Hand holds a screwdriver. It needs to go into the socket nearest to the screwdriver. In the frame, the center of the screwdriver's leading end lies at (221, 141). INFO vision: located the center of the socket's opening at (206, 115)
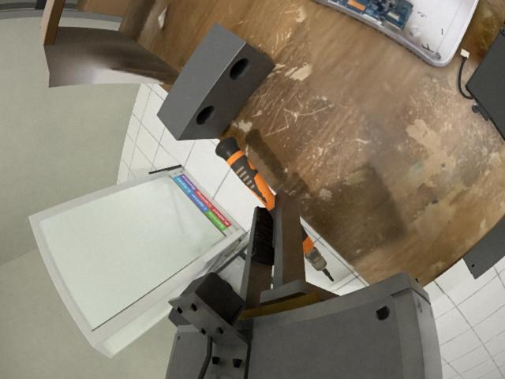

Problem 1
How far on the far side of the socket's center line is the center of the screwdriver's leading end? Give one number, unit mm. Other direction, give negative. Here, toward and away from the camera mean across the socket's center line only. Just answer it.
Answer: -3.8

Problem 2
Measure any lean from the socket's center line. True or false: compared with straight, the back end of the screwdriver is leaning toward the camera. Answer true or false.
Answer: false

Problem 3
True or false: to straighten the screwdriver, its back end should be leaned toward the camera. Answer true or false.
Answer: true
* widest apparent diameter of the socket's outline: 25 px
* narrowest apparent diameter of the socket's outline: 13 px
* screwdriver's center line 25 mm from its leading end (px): (240, 164)
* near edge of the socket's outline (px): (201, 110)
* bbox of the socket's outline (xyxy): [196, 105, 216, 124]
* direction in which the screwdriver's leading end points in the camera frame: [-0.62, -0.78, 0.01]
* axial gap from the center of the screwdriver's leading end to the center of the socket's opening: 30.2 mm
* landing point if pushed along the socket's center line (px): (200, 117)
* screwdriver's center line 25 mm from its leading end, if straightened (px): (241, 162)
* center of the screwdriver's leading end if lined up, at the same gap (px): (227, 137)
